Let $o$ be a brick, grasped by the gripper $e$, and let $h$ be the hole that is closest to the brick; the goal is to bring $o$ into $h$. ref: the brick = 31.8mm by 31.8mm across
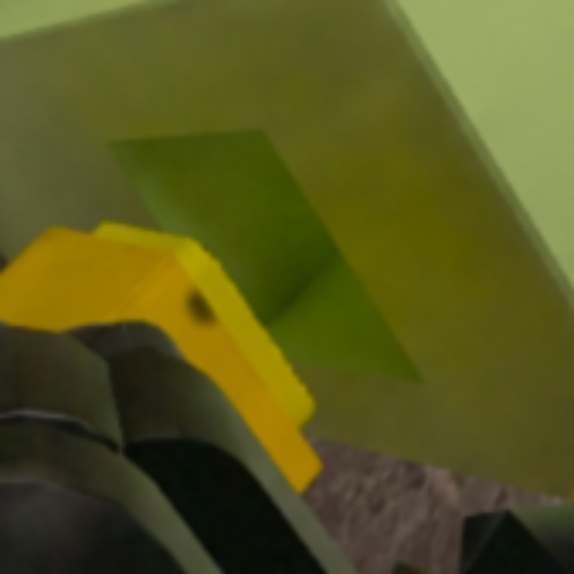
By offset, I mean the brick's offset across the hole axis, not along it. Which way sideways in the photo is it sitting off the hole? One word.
right
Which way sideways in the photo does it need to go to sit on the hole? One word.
left
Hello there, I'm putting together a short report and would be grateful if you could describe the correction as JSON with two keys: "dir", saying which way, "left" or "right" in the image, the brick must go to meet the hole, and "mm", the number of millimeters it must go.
{"dir": "left", "mm": 0.9}
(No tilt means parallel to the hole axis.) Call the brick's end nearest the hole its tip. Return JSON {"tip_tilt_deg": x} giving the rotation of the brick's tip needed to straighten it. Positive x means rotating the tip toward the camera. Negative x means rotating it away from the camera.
{"tip_tilt_deg": -5}
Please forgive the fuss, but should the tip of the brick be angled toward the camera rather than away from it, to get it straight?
No
